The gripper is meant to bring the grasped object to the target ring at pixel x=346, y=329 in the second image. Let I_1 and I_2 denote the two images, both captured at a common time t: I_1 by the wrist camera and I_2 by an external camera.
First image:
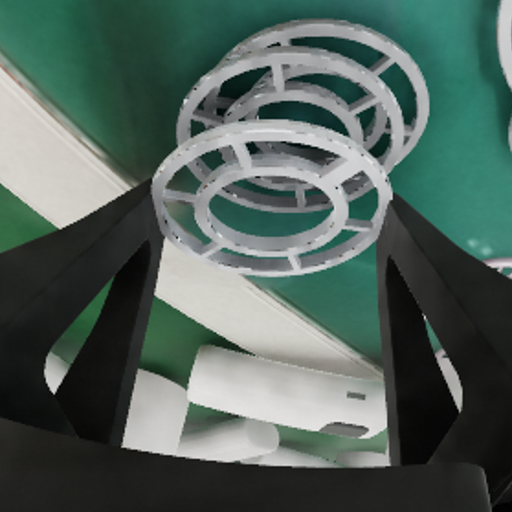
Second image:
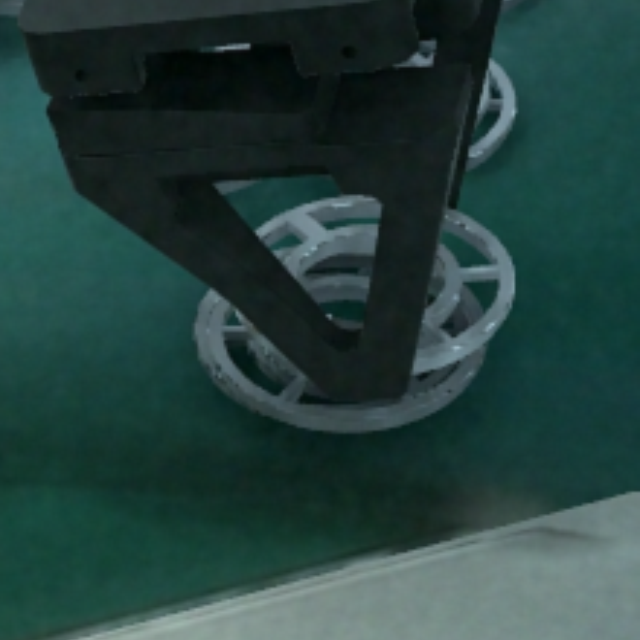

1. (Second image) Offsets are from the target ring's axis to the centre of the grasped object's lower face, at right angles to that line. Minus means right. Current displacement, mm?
-4 mm
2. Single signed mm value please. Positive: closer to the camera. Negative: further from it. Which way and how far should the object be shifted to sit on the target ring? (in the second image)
-5
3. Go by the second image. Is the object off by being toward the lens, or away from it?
Toward the lens, 5 mm.
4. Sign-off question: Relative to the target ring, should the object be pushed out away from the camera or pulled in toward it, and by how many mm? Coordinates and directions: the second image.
Out away from the camera, 5 mm
